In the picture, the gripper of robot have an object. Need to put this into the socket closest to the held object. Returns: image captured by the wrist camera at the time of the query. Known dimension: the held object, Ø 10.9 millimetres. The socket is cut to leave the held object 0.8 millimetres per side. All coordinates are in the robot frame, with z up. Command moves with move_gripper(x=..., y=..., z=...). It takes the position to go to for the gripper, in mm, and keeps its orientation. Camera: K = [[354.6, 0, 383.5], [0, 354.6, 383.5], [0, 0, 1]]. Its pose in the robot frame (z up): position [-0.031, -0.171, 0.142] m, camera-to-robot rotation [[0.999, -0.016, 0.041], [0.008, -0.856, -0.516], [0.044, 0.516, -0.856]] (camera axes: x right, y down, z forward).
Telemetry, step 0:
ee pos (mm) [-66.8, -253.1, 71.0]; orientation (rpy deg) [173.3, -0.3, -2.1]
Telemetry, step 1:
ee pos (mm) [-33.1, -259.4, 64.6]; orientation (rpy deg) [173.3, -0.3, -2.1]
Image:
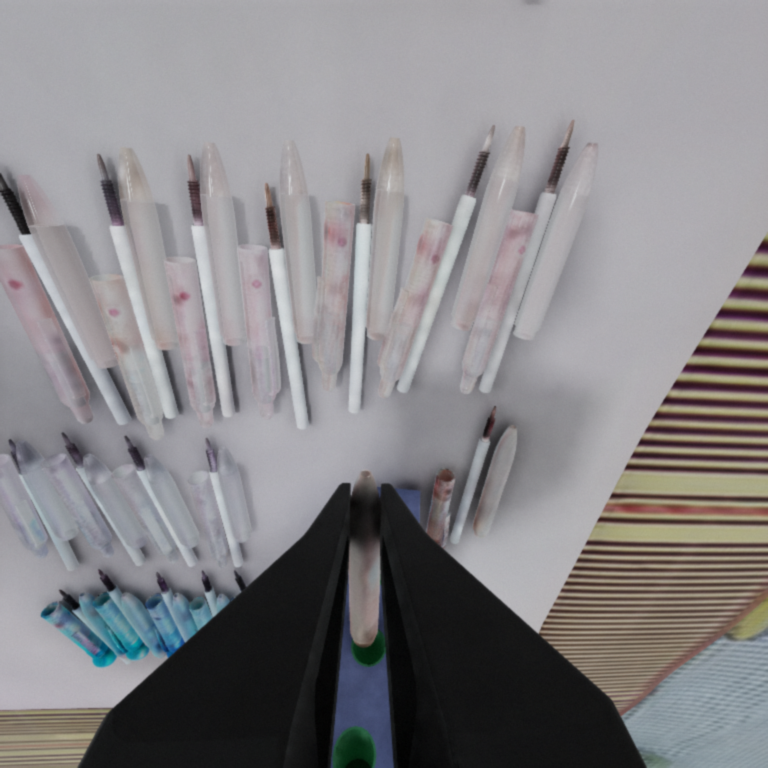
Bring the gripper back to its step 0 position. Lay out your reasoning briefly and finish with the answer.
Now at [-33.1, -259.4, 64.6]
Move by [-33.7, 6.3, 6.4]
x: -33.1 - 33.7 = -66.8
y: -259.4 + 6.3 = -253.1
z: 64.6 + 6.4 = 71.0
So: move_gripper(x=-66.8, y=-253.1, z=71.0)

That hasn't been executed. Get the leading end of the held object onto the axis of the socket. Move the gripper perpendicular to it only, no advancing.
move_gripper(x=-31.2, y=-259.4, z=67.7)
